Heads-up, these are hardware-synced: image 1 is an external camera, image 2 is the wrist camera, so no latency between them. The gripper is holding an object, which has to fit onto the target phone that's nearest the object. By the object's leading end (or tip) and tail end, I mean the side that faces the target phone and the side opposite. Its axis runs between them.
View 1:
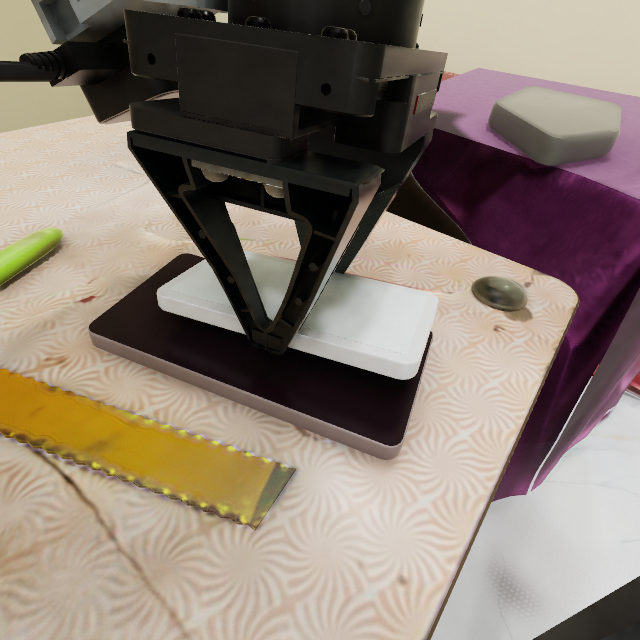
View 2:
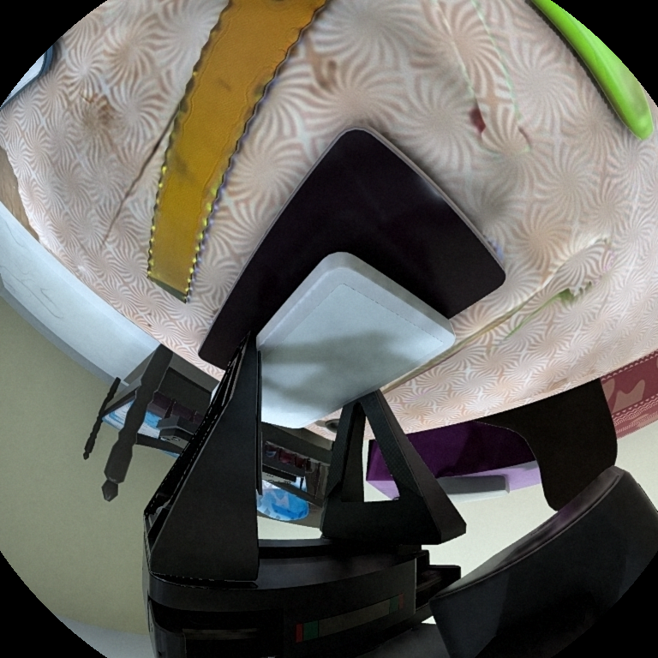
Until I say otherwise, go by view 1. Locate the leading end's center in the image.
(300, 308)

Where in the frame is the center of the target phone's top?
(267, 328)

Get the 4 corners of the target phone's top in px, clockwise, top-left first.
(79, 329), (182, 249), (437, 327), (401, 454)

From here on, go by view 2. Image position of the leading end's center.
(309, 368)

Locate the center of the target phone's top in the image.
(312, 328)

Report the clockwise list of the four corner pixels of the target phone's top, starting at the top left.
(352, 115), (514, 280), (299, 404), (194, 356)

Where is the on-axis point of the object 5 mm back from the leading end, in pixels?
(309, 378)

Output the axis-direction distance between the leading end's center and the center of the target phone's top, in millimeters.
10

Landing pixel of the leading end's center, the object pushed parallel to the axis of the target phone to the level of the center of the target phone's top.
(312, 349)

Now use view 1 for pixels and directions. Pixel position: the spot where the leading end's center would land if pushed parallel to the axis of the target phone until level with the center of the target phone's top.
(299, 325)

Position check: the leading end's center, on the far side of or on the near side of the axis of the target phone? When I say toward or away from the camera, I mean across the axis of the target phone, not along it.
Far side

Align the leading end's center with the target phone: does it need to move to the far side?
No

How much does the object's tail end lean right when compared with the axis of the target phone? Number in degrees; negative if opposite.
-1

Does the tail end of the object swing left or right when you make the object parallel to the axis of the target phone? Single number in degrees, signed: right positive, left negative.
1

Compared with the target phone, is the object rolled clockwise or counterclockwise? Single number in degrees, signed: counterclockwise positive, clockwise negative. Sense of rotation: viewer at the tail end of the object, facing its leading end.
-1

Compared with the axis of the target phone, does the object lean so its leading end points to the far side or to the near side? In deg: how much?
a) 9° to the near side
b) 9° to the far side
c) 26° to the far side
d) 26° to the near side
a

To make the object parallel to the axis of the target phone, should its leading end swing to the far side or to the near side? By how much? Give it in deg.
9° to the far side
